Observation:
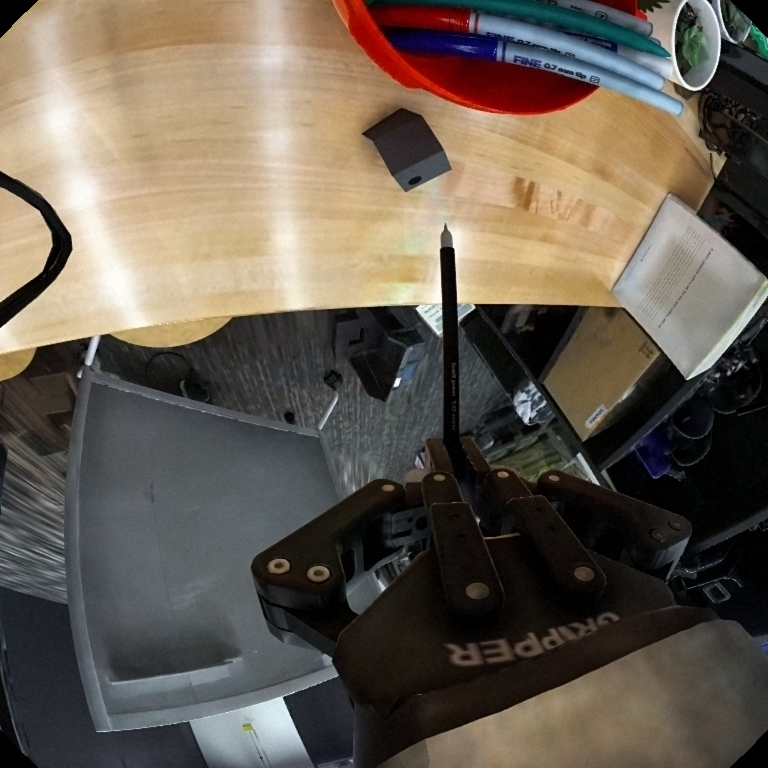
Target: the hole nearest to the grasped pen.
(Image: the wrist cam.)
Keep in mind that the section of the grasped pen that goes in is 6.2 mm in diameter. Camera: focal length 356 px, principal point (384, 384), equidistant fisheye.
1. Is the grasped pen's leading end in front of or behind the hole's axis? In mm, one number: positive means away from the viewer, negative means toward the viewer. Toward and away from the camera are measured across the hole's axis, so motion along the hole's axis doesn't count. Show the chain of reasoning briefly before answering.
Leading end at (445, 223), hole at (415, 180)
Gap along the axis ≈ 31.7 mm
Pushed straight in, it lands at (419, 174)
Its miss has a component of 3.5 px toward the viewer
Scale that way ≈ 0.85 px/mm
Offset = 3.5 / 0.85 = 4.1 mm
=> -4.1

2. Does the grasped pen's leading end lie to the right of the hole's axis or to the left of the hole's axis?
right

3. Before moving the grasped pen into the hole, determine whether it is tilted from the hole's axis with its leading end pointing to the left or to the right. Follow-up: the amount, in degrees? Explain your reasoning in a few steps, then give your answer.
Leading end at (445, 223)
50 mm back along its center line: (450, 318)
If it were straight, that would be at (488, 312)
The difference has a component of 36.4 px to the left
At about 2.09 px/mm, that's 36.4 / 2.09 = 17.4 mm
Its rear end leans asin(17.4 / 50) = 20° that way, so its leading end points to the right
=> 20 degrees right

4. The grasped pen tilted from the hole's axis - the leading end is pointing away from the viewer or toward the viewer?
away
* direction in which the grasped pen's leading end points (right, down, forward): [0.00, -1.00, 0.05]
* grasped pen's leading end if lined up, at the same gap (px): (440, 228)
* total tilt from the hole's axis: 23 degrees
